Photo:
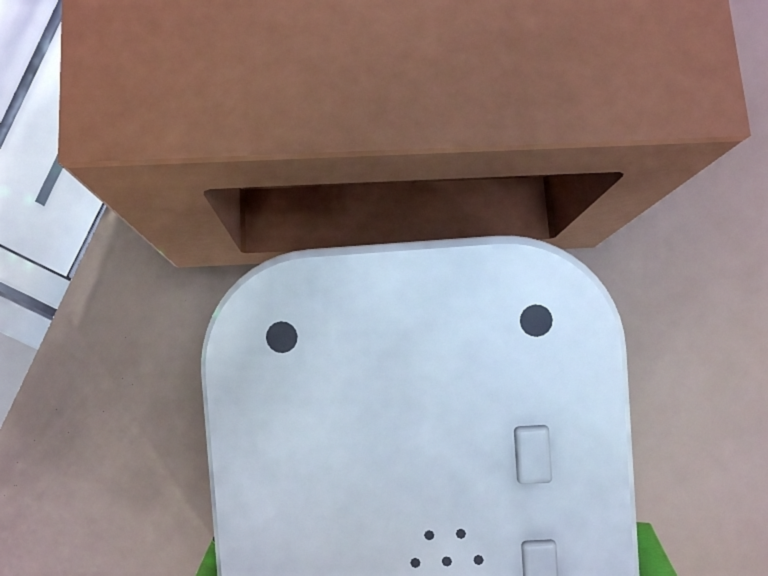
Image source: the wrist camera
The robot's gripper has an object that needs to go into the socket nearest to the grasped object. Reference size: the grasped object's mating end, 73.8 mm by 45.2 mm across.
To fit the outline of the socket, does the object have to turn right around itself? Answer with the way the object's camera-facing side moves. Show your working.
Across its leading end, its midline runs from (287, 253) to (524, 236)
Matched to the socket, that would run from (285, 253) to (521, 236)
So it's rolled about 7° left
Answer: Yes
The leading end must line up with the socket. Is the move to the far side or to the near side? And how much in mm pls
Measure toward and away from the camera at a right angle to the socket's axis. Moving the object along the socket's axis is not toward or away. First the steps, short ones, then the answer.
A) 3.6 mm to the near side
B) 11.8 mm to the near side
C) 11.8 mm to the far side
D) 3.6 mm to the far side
Leading end at (404, 244), socket at (407, 218)
Gap along the axis ≈ 6.6 mm
Pushed straight in, it lands at (402, 213)
Its miss has a component of 4.9 px to the near side
Scale that way ≈ 1.35 px/mm
Offset = 4.9 / 1.35 = 3.6 mm
Answer: D
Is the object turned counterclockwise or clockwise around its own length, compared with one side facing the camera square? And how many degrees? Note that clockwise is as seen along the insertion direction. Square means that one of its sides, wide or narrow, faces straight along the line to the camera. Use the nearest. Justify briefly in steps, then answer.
Across its leading end, its midline runs from (287, 253) to (524, 236)
Square to the camera, that would run from (286, 253) to (524, 236)
So it's rolled about 1° counterclockwise
Answer: Counterclockwise, 1°
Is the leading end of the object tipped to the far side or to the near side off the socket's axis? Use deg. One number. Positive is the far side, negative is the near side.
-13
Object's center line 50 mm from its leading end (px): (421, 487)
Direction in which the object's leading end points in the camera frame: [-0.07, -1.00, -0.04]
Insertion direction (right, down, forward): [-0.06, -0.98, 0.18]
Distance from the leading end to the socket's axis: 3.8 mm
